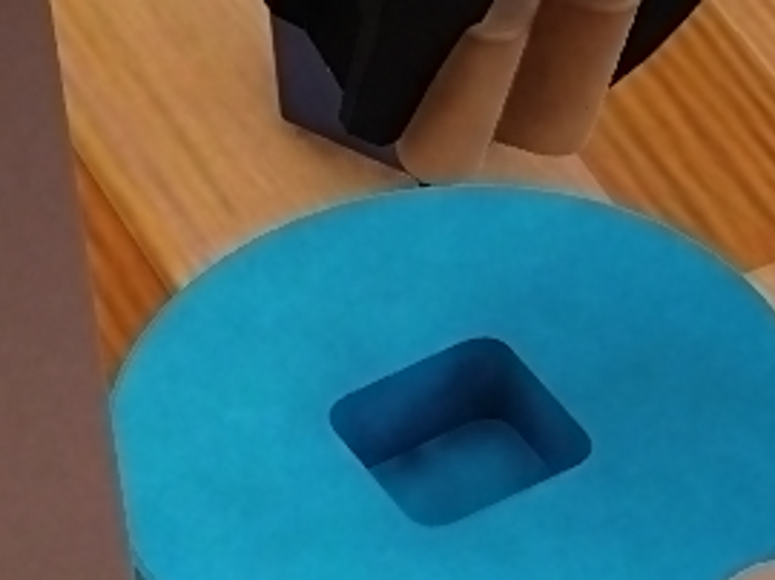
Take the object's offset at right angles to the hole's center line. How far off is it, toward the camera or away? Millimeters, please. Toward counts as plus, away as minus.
-4.9 mm

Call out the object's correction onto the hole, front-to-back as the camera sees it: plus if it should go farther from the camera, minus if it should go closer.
-4.9 mm

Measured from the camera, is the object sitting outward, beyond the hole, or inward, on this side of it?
Outward

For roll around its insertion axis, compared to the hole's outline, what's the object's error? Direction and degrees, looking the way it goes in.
Counterclockwise 2°

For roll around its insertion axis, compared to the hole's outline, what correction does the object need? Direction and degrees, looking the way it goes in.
Clockwise 2°

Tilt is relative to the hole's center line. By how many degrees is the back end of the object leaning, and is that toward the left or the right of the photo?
17°, toward the right.

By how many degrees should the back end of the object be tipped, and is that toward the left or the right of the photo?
17°, toward the left.

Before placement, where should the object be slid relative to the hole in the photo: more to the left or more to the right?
It should be slid more to the left.
